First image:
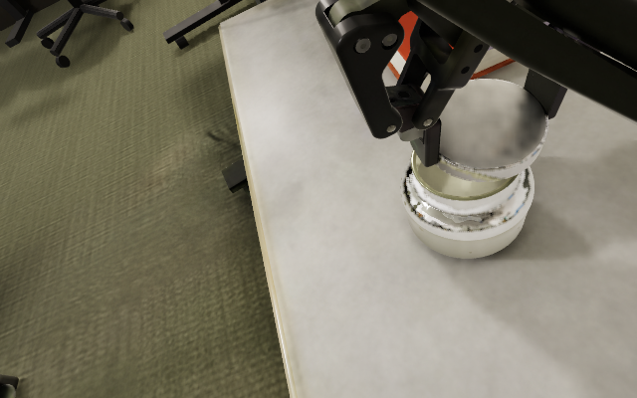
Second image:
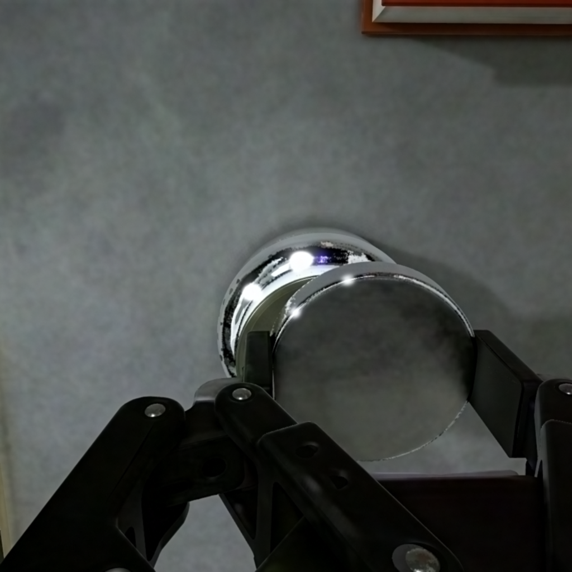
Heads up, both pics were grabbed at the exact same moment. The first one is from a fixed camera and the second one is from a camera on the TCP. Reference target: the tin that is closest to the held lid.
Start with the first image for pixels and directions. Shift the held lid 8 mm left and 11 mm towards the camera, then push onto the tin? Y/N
No. Tilt the held lid's rear end 4.4 deg left and 4.7 deg away from the camera, pivoting on its leading end. Then make that move, and push it straight on.
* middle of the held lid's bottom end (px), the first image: (479, 134)
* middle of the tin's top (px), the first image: (463, 155)
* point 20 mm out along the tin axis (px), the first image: (464, 132)
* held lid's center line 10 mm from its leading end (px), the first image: (482, 123)
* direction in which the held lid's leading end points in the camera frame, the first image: [0.25, 0.45, 0.85]
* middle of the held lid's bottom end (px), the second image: (366, 356)
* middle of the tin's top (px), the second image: (326, 364)
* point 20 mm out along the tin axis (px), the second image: (331, 389)
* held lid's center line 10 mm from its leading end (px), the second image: (372, 371)
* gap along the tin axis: 6 mm
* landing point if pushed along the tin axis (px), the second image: (363, 349)
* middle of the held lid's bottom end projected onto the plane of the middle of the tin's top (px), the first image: (479, 141)
